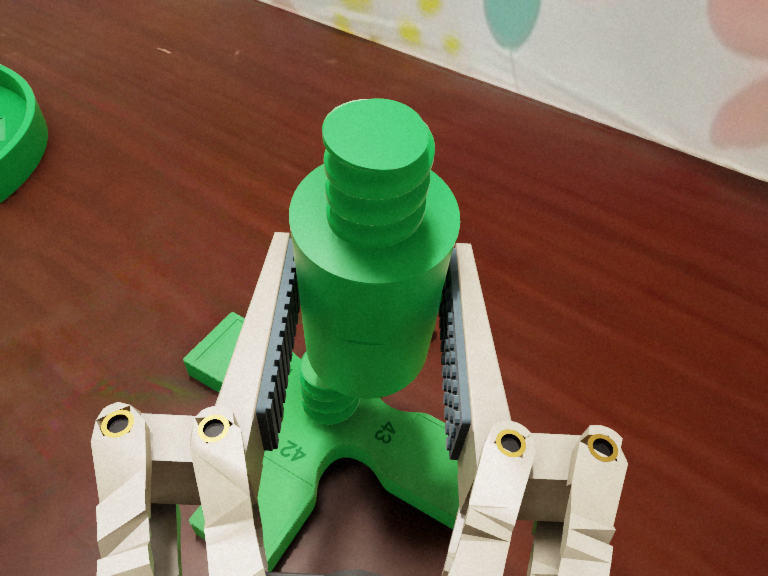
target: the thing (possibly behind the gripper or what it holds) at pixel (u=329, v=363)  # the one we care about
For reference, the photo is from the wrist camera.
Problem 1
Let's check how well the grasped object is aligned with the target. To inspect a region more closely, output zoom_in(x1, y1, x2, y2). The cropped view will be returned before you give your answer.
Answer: zoom_in(120, 150, 500, 530)
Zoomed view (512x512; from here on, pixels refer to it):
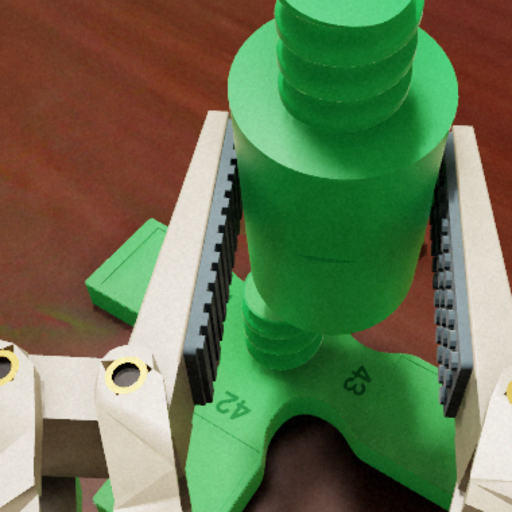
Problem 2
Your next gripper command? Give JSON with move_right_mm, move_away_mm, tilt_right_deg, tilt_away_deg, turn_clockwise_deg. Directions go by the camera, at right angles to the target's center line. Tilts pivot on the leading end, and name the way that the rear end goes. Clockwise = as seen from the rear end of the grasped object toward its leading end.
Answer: {"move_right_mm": -13.8, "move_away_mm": 5.6, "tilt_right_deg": 0, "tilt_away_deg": 9, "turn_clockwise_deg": 0}
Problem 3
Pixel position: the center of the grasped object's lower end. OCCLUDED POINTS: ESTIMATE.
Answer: (333, 257)
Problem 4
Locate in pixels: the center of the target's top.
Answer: (281, 288)
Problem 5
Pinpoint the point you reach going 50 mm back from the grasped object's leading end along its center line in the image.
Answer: (340, 140)
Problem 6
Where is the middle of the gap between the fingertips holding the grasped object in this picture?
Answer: (339, 154)
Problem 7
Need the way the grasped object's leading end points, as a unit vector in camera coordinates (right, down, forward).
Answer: [-0.05, 0.55, 0.83]
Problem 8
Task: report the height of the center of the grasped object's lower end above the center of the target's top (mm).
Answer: 21.1 mm
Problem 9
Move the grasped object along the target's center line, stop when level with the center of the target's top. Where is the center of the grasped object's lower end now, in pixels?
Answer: (331, 304)
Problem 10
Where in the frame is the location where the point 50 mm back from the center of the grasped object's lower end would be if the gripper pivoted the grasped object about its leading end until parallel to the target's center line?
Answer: (339, 110)
